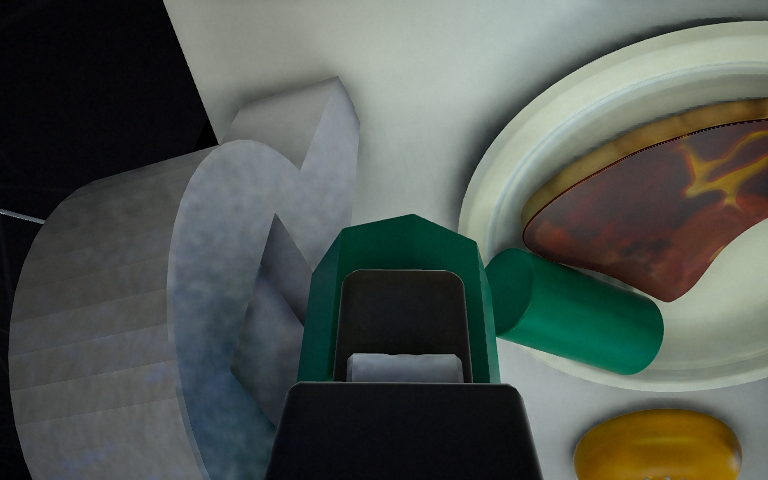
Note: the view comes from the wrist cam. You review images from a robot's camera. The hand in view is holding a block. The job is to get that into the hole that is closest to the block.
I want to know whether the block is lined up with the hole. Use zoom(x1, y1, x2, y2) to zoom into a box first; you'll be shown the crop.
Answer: zoom(140, 20, 600, 480)
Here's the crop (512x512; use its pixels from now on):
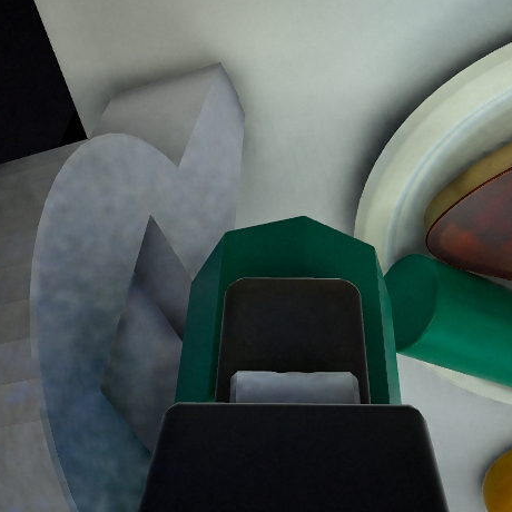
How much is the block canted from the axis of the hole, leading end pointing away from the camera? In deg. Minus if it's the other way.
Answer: -6.0
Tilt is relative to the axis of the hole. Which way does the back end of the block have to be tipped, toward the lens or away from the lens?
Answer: Toward the lens
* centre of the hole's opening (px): (176, 361)
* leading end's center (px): (194, 383)
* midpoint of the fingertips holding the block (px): (289, 372)
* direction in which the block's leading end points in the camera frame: [-0.96, 0.20, 0.21]
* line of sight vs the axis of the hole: 64.2°
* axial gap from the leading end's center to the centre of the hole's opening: 3.1 mm
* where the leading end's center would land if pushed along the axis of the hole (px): (180, 386)
